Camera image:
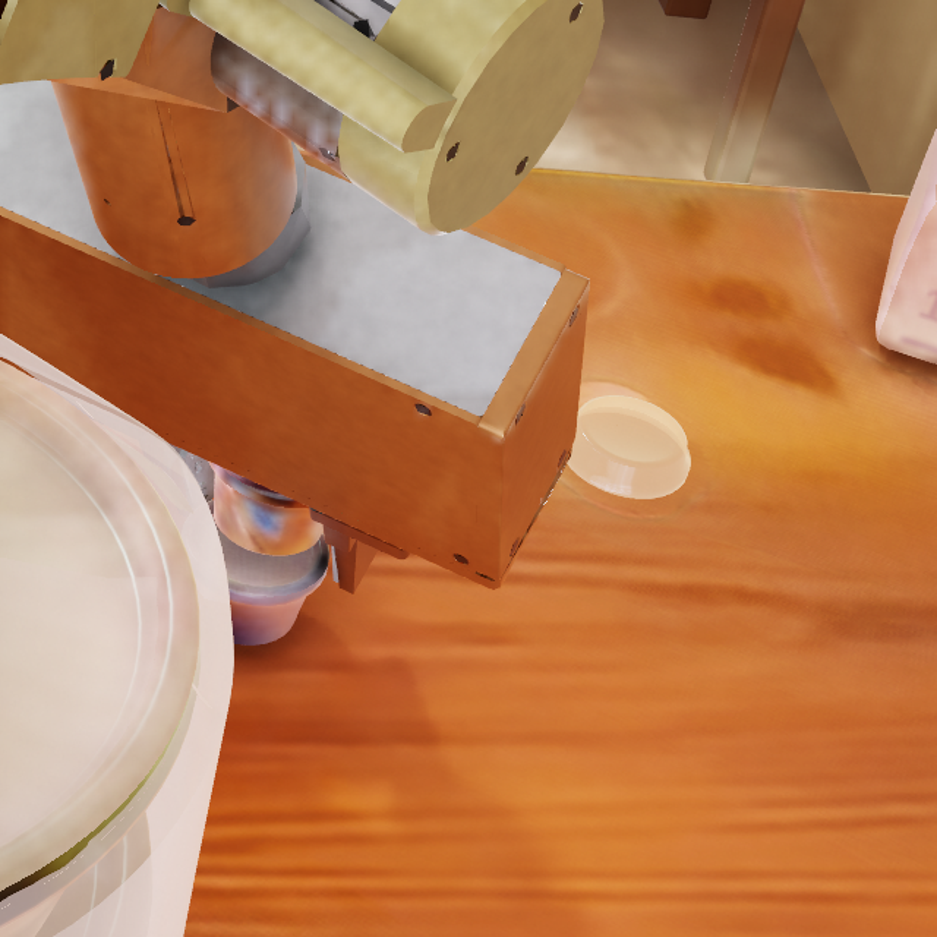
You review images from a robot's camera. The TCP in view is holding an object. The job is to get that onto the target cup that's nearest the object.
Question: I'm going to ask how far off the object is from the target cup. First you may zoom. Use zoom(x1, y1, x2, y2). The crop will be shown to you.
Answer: zoom(90, 390, 360, 660)
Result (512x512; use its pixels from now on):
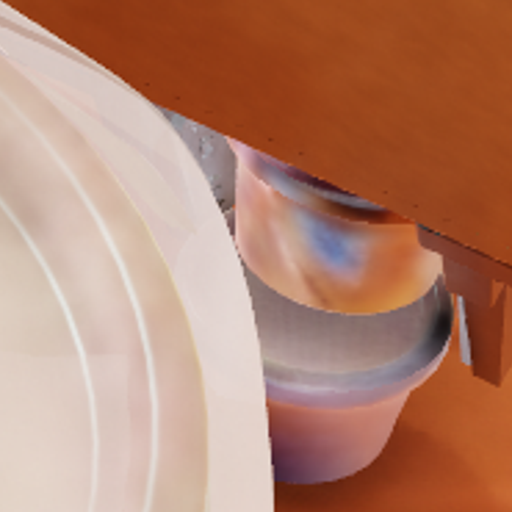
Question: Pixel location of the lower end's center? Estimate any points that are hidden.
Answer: [336, 253]
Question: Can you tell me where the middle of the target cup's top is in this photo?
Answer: [316, 288]
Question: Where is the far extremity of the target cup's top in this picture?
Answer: [335, 198]
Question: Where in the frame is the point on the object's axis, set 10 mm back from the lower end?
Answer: [349, 198]
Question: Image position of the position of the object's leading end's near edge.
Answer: [322, 315]
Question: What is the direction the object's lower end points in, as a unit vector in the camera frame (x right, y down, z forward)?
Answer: [-0.23, 0.79, 0.56]
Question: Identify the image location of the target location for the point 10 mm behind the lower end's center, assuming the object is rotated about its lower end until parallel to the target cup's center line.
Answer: [347, 201]
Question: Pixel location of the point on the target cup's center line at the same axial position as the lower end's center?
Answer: [320, 269]
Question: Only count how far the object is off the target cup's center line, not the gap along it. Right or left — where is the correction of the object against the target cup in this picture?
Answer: Left
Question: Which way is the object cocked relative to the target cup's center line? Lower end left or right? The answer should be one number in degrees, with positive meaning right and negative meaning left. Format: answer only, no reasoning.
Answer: -1
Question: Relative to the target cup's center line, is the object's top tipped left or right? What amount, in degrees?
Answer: 1 degree right
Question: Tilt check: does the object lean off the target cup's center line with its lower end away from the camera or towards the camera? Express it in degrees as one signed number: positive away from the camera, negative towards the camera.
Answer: -4
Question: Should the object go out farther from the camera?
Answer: No
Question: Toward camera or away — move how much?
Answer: 4.2 mm toward the camera.
